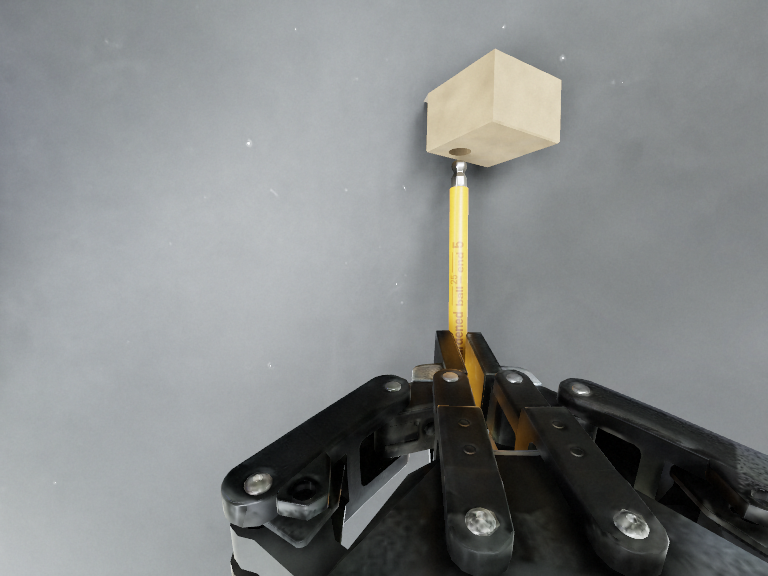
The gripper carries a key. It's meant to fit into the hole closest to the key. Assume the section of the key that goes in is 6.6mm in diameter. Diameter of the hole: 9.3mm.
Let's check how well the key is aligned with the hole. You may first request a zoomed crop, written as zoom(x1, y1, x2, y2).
zoom(420, 120, 520, 220)
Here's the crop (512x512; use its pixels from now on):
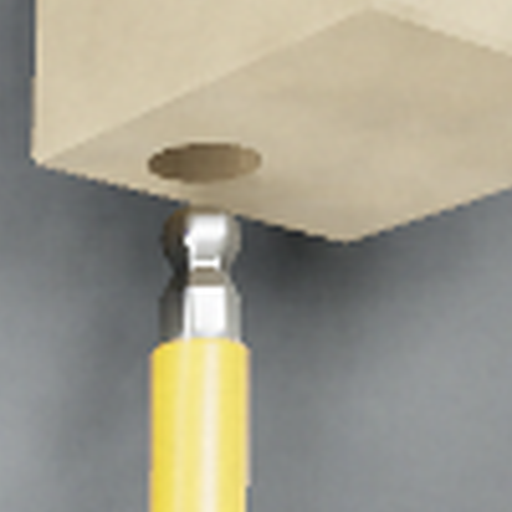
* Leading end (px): (200, 212)
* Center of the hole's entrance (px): (204, 163)
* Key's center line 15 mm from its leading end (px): (199, 392)
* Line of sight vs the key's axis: 71°
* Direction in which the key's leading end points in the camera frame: [0.01, -1.00, 0.02]
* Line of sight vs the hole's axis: 71°
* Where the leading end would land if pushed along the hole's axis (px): (201, 183)
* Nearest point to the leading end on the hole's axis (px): (203, 193)

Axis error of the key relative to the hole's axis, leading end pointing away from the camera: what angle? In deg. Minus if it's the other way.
1

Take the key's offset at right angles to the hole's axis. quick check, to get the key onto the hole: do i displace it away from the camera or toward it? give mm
toward the camera, 5 mm

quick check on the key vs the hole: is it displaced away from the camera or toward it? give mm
away from the camera, 5 mm
